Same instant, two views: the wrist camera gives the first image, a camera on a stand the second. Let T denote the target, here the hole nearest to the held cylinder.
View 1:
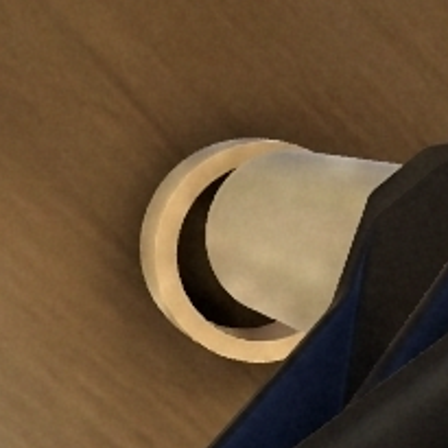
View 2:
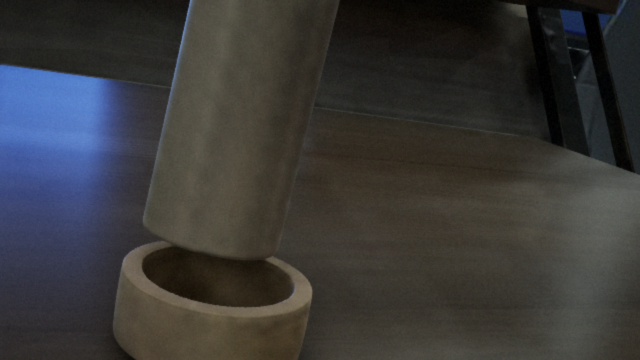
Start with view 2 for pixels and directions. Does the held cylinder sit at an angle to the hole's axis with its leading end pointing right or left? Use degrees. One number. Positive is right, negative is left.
-3

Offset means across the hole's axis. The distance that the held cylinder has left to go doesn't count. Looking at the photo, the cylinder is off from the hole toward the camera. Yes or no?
No

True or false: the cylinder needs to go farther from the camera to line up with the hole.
False

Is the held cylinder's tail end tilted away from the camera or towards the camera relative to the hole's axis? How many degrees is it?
4° away

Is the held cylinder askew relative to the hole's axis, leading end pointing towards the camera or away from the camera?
Towards
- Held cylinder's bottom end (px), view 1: (284, 232)
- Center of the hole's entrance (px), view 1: (266, 252)
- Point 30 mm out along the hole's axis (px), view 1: (316, 271)
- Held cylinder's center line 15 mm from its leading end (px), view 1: (315, 241)
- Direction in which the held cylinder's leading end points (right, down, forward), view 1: [-0.44, -0.09, 0.89]
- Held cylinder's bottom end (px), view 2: (210, 237)
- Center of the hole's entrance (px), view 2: (219, 273)
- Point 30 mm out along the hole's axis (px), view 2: (245, 137)
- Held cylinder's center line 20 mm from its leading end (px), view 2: (232, 147)
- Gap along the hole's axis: 6.6 mm
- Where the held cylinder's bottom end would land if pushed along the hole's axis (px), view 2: (205, 265)
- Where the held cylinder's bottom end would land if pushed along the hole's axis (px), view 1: (273, 228)
